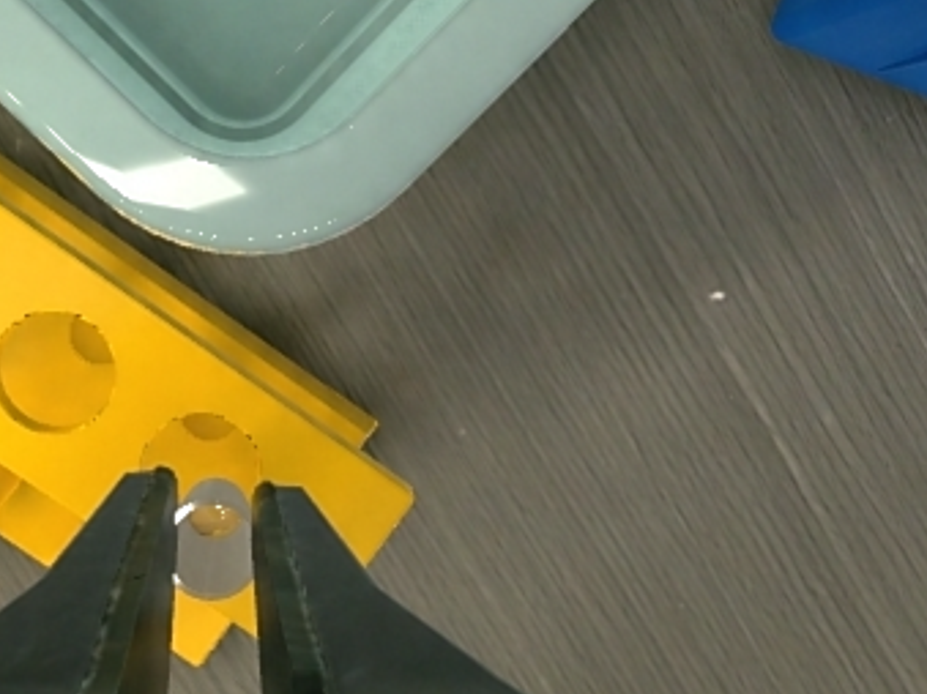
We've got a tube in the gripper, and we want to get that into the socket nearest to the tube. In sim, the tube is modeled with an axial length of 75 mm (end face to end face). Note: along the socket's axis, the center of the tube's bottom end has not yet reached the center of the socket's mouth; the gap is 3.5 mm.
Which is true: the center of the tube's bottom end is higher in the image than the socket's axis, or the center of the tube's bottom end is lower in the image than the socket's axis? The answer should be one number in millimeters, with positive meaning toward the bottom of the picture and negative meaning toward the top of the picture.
5.6
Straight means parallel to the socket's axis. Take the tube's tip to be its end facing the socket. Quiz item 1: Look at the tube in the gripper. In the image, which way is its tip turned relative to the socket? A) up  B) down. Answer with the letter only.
B
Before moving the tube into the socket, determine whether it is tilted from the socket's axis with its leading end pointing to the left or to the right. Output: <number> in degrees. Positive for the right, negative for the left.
-1
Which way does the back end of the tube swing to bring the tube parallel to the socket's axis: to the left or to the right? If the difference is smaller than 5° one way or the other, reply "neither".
neither
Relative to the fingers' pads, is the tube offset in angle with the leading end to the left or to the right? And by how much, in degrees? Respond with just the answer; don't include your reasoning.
0°
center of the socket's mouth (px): (200, 474)
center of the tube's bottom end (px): (215, 508)
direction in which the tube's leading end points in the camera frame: [-0.05, 0.04, 1.00]
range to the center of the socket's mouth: 22.4 cm
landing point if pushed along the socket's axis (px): (216, 504)
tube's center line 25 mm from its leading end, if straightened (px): (213, 544)
